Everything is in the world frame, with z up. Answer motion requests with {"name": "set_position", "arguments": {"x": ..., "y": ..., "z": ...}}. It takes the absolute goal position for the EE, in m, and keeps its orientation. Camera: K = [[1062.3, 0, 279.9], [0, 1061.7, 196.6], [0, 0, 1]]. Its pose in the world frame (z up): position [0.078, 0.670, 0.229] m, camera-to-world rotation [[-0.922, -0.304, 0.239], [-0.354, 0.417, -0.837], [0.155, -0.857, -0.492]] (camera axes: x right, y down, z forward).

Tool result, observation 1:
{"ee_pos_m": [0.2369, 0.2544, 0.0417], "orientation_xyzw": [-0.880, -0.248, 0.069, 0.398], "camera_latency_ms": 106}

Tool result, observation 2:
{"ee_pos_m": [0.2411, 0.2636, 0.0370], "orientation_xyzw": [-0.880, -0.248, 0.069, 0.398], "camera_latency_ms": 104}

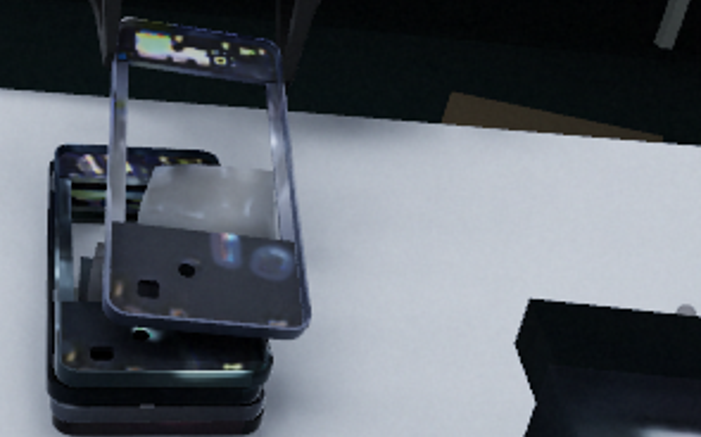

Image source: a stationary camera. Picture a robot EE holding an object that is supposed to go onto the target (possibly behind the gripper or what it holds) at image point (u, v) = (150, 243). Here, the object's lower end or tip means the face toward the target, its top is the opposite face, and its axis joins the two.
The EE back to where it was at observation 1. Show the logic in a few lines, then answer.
Now at [0.2411, 0.2636, 0.0370]
Move by [-0.0042, -0.0092, 0.0047]
x: 0.2411 - 0.0042 = 0.2369
y: 0.2636 - 0.0092 = 0.2544
z: 0.0370 + 0.0047 = 0.0417
Answer: {"name": "set_position", "arguments": {"x": 0.2369, "y": 0.2544, "z": 0.0417}}
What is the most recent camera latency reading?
104 ms
